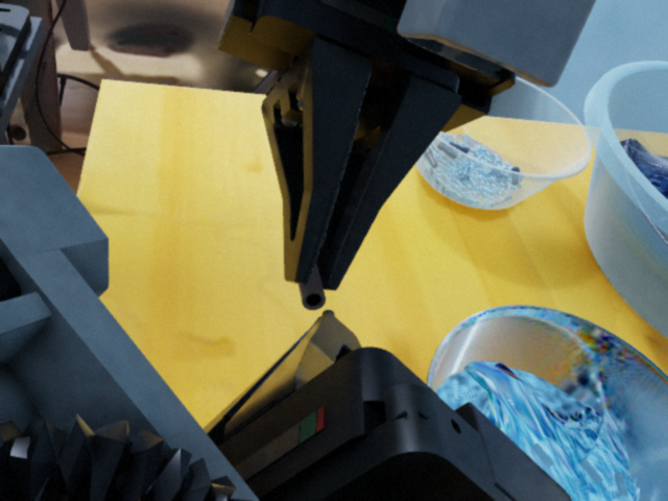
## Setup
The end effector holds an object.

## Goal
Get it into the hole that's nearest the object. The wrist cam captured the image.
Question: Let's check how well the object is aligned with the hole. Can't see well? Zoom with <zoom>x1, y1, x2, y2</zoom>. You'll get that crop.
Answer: <zoom>270, 250, 380, 360</zoom>
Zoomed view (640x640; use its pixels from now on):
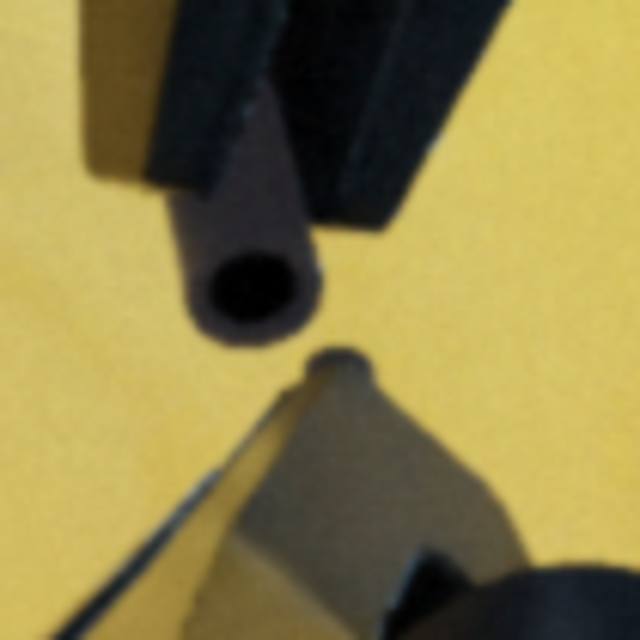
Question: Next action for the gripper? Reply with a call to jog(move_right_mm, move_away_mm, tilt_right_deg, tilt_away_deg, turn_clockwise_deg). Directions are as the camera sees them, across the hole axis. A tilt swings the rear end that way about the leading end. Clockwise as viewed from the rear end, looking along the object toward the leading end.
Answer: jog(-4.0, -6.1, 10, 4, 0)
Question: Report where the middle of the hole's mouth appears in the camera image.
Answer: (255, 293)
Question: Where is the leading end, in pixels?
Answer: (339, 375)
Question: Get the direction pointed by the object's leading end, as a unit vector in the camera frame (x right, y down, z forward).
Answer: [0.04, -0.52, 0.86]
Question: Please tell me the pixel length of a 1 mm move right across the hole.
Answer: 16.6
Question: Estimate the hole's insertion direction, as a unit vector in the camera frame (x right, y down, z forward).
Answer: [-0.14, -0.54, 0.83]
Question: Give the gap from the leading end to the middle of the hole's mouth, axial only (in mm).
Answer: 2 mm
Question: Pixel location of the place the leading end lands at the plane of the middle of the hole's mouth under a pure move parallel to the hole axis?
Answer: (335, 355)
